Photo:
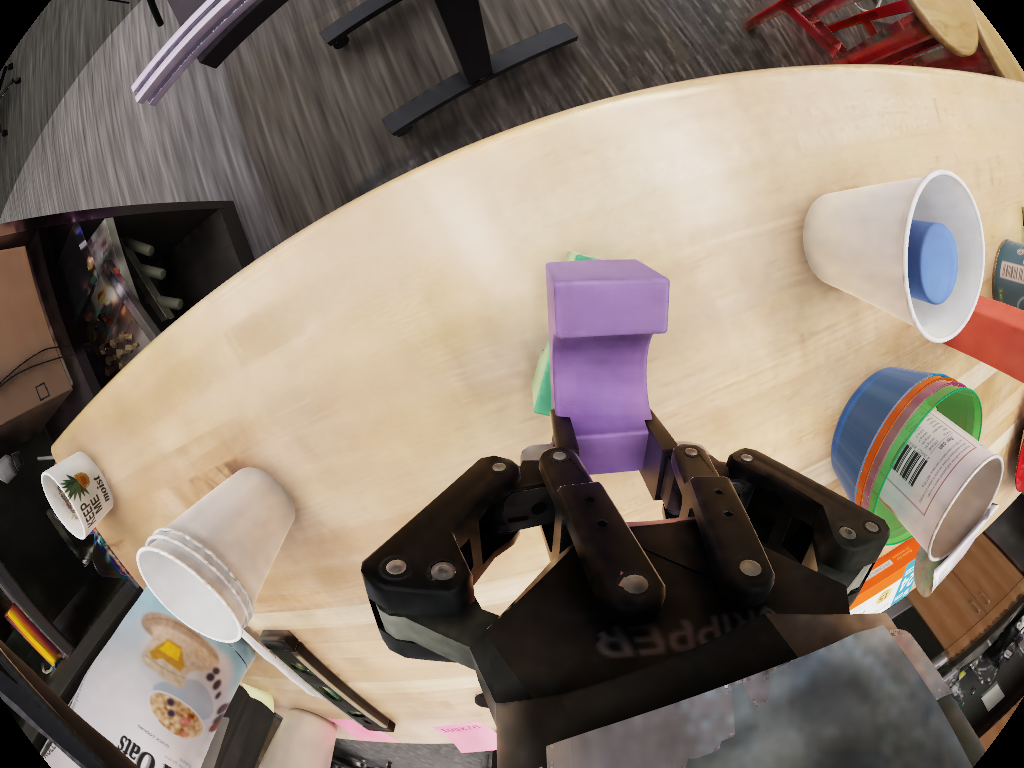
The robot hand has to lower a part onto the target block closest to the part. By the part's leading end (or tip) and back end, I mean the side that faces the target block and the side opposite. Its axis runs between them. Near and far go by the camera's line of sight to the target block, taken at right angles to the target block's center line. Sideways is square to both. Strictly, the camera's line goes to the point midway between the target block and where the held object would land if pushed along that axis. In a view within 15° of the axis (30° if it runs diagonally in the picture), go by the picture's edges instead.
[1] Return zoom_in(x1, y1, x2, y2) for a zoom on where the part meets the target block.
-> zoom_in(450, 170, 740, 460)
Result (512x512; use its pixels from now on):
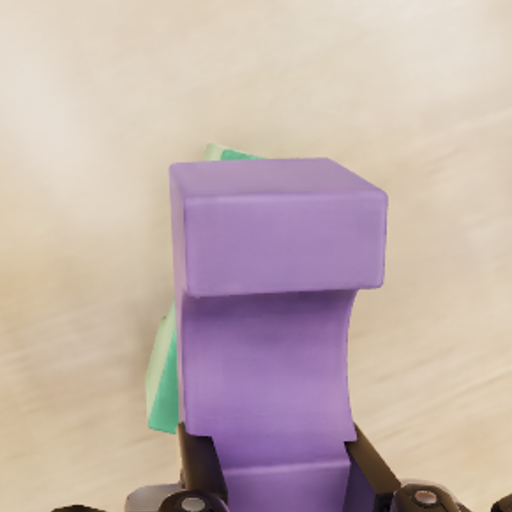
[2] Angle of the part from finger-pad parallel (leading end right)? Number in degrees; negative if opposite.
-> 0
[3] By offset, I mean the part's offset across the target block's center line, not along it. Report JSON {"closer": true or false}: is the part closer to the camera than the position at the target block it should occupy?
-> {"closer": true}
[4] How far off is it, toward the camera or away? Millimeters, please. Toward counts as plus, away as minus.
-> +2.1 mm
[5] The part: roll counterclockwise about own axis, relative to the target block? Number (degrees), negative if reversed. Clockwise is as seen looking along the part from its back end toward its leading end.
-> 17
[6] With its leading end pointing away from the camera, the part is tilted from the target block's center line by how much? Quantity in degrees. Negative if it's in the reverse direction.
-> -5
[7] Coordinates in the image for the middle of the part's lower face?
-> (252, 313)
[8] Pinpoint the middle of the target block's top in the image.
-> (255, 313)
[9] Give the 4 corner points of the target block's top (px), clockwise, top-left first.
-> (223, 147), (367, 190), (278, 459), (145, 430)
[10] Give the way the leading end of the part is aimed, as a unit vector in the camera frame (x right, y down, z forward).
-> [0.01, -0.44, 0.90]
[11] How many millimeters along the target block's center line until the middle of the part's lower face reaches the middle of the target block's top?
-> 4.9 mm
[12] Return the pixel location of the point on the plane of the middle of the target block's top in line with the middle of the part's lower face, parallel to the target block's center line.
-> (249, 307)
